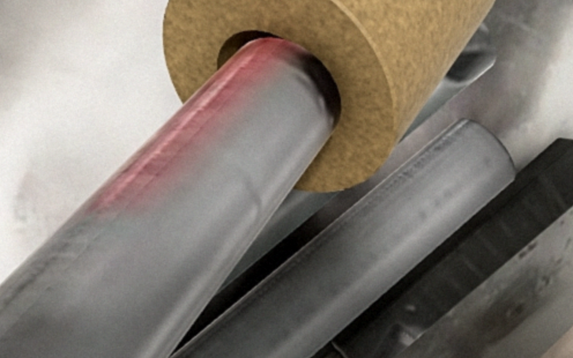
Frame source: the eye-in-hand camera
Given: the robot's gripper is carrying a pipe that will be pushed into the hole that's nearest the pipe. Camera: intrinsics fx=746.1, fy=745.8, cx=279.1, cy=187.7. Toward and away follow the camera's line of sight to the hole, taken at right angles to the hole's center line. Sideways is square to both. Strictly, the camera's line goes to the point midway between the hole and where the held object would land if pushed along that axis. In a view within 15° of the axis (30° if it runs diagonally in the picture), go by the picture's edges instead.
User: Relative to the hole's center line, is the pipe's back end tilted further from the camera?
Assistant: No
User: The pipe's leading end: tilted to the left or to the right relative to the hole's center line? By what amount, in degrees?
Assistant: 1° left
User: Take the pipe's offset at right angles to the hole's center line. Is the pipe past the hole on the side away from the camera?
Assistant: No
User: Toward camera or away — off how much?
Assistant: 3.2 mm toward the camera.
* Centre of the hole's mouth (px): [271, 88]
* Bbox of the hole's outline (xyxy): [217, 30, 328, 140]
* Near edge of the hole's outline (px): [303, 53]
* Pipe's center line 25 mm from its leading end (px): [210, 178]
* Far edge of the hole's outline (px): [243, 118]
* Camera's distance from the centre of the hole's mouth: 13.5 cm
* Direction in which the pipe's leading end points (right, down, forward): [0.45, -0.60, 0.66]
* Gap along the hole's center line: 1.9 mm
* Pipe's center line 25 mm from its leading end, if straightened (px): [203, 180]
